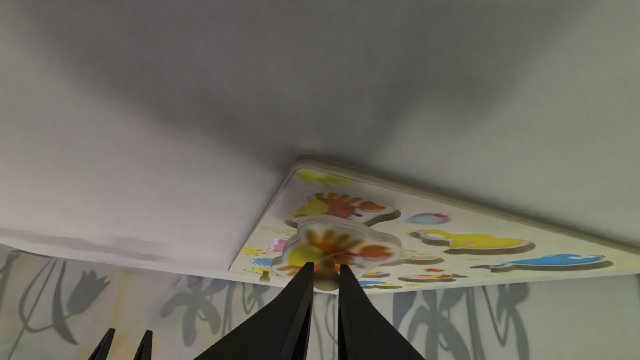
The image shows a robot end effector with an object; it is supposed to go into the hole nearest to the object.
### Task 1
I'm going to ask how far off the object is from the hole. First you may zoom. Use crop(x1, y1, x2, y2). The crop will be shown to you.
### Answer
crop(230, 100, 480, 350)
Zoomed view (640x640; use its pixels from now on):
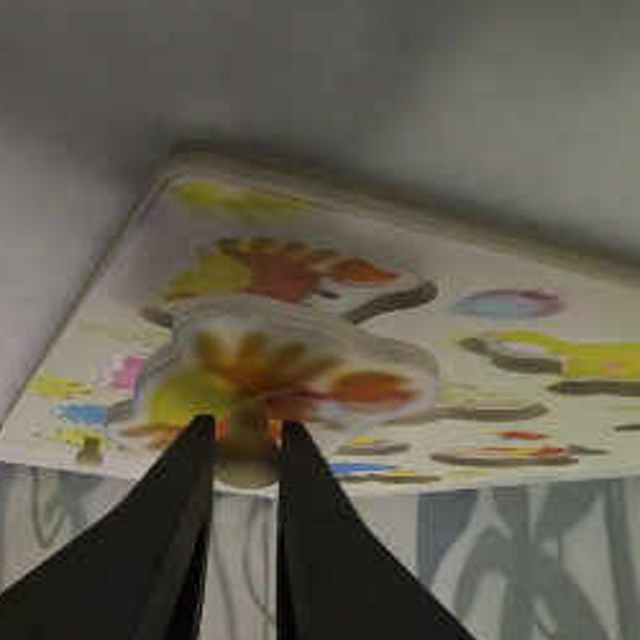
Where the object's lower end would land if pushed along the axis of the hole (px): (267, 287)
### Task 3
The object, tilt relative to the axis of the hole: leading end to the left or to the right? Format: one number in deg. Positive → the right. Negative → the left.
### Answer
0
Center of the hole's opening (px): (276, 305)
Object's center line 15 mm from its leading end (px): (253, 484)
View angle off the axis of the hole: 71°
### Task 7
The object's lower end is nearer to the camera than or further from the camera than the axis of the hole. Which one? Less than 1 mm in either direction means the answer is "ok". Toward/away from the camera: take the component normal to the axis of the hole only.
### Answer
Nearer
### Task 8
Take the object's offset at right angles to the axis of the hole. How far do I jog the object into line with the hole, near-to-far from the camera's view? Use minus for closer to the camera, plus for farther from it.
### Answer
+9.9 mm
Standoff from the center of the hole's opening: 19.7 mm
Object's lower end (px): (259, 395)
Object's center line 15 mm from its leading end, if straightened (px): (252, 489)
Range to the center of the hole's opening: 13.8 cm
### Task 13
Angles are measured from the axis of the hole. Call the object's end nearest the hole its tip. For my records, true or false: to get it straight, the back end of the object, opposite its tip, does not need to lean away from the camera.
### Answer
False
